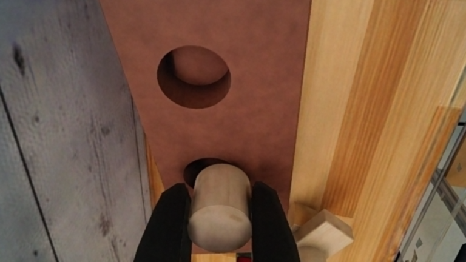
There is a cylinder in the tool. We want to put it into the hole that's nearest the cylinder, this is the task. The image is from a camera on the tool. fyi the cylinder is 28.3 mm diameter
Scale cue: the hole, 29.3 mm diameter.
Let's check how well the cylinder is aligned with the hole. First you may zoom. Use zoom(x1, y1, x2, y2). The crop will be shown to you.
zoom(130, 130, 260, 260)
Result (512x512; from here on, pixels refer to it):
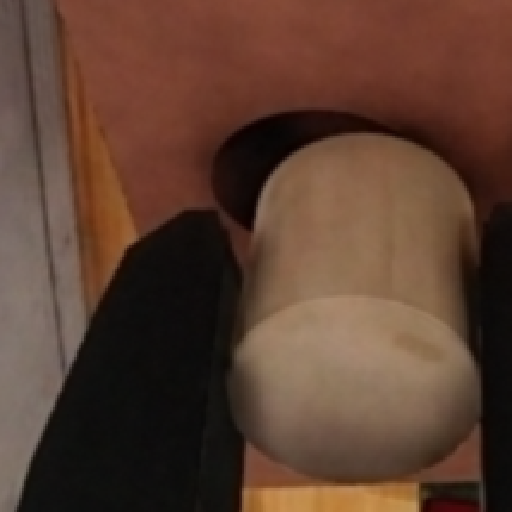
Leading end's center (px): (365, 219)
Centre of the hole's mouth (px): (319, 183)
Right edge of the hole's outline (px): (428, 187)
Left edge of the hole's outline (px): (209, 179)
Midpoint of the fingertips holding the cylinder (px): (358, 254)
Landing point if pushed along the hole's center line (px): (366, 184)
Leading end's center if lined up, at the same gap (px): (317, 218)
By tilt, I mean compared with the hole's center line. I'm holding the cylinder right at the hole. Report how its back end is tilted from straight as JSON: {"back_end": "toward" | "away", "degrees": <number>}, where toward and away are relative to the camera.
{"back_end": "toward", "degrees": 13.4}
